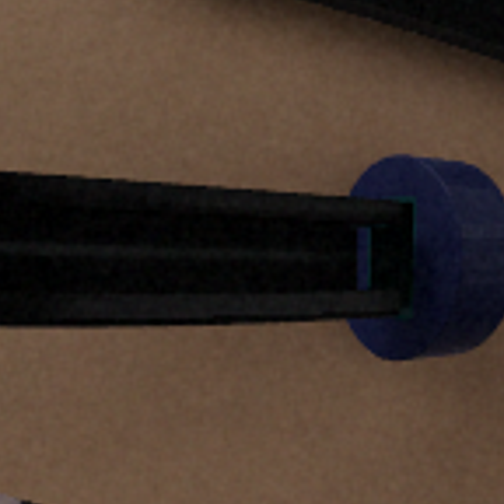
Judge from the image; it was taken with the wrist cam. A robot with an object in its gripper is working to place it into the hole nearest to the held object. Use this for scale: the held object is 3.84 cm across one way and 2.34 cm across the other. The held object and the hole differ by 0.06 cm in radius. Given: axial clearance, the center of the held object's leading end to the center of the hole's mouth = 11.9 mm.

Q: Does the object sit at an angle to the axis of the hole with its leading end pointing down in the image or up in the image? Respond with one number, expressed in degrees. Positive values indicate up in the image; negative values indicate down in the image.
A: 0
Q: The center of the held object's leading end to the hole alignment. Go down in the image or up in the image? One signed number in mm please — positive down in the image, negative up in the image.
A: -0.5
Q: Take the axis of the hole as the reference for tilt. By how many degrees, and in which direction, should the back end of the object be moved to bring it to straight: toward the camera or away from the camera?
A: 4°, away from the camera
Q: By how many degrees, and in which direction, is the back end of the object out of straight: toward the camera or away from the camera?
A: 4°, toward the camera
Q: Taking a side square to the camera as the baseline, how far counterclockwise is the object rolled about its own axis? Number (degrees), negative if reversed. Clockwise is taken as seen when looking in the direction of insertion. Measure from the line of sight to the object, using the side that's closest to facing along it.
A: +1
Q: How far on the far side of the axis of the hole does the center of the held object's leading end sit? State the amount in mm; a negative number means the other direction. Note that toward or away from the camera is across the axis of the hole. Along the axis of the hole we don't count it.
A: -7.6
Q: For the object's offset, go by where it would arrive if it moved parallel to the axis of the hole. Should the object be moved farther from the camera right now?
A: Yes
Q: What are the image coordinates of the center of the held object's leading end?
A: (377, 259)
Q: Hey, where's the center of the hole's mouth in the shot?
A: (390, 257)
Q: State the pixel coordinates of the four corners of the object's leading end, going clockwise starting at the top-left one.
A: (355, 205), (400, 200), (400, 317), (354, 313)
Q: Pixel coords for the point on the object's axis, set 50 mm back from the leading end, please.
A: (253, 257)
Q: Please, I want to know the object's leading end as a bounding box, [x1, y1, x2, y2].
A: [354, 200, 400, 317]
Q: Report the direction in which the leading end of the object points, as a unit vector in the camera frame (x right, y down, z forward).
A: [0.91, 0.06, 0.42]
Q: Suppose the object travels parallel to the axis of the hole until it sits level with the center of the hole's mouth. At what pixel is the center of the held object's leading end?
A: (403, 259)
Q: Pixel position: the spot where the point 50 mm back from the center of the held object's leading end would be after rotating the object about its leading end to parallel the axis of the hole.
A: (247, 257)
